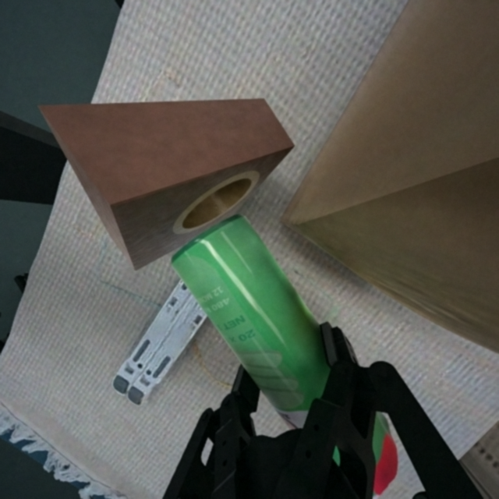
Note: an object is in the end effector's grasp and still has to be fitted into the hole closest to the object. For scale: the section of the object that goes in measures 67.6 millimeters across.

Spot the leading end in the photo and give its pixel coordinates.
(208, 237)
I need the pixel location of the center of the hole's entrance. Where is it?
(218, 205)
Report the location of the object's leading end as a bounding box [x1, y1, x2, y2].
[169, 213, 242, 261]
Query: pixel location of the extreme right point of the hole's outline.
(251, 183)
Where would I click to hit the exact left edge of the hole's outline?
(184, 228)
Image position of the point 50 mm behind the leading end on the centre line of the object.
(243, 288)
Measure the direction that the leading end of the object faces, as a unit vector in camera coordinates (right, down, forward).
[-0.57, -0.82, -0.05]
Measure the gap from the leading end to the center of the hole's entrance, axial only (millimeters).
18.9 mm
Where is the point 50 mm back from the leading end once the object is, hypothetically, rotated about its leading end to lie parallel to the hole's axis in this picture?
(244, 288)
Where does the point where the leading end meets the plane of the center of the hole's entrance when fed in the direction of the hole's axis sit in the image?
(194, 217)
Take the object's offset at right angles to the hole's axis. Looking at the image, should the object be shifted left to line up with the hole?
No
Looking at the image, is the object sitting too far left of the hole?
Yes
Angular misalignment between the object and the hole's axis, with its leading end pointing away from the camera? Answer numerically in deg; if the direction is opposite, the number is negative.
0
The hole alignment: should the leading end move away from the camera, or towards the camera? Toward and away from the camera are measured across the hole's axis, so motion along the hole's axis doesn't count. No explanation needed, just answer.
away
